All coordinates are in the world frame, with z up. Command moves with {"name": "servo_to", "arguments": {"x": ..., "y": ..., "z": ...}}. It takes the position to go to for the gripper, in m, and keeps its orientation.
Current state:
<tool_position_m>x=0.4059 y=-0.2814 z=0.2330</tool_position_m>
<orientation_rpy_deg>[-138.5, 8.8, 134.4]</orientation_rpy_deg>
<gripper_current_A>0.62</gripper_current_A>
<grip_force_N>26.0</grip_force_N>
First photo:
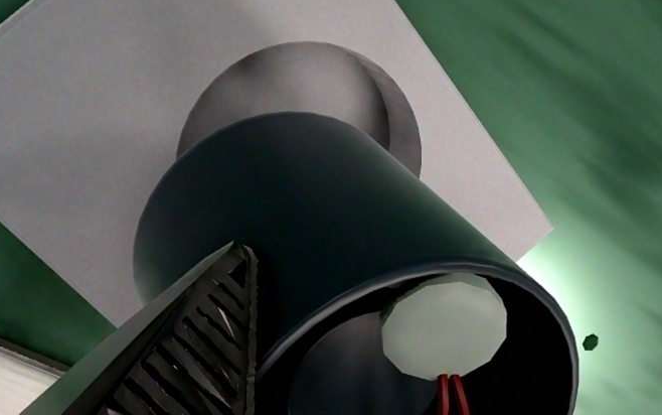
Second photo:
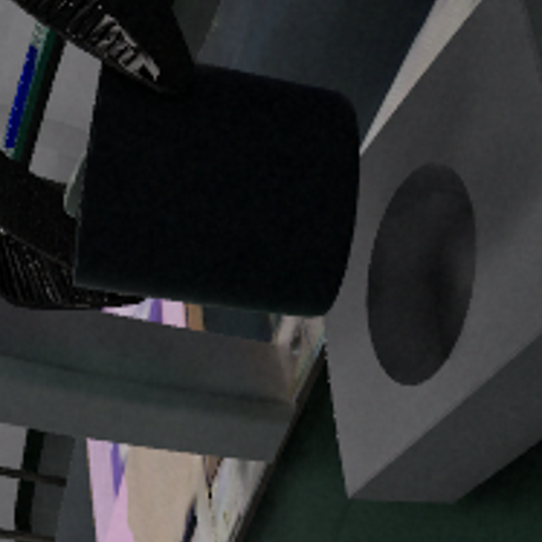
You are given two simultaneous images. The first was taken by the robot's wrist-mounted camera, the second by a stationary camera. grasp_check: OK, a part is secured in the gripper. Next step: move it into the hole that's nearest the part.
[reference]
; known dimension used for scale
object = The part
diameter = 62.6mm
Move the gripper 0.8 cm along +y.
{"name": "servo_to", "arguments": {"x": 0.4059, "y": -0.2734, "z": 0.2330}}
